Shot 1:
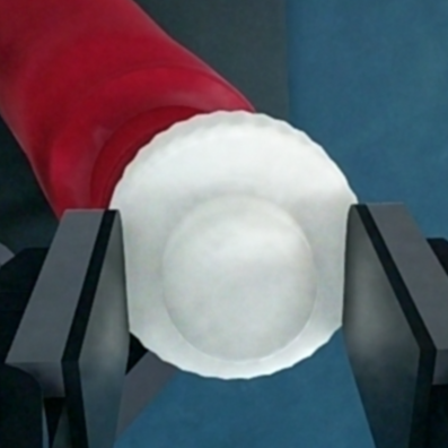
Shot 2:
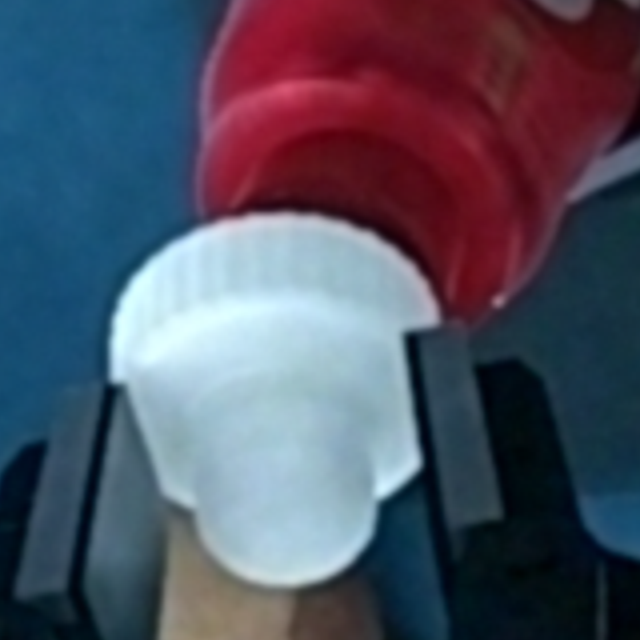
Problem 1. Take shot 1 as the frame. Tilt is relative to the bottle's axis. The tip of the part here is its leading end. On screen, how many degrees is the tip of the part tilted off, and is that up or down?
8°, down
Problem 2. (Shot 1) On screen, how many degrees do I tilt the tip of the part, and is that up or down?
8°, up
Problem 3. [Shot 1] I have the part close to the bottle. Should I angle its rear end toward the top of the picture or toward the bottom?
Bottom
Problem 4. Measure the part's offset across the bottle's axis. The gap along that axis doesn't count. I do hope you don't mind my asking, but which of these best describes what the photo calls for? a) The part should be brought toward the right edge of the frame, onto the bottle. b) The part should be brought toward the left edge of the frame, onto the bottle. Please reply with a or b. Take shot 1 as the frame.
b
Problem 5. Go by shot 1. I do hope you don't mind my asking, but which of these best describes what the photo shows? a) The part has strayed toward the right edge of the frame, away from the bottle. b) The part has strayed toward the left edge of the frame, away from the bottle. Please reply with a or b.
a
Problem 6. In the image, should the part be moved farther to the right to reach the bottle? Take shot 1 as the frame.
No
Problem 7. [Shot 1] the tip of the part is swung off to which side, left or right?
right
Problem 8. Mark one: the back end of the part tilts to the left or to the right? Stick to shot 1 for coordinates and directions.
left
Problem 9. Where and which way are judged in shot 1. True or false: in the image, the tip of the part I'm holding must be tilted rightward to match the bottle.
False
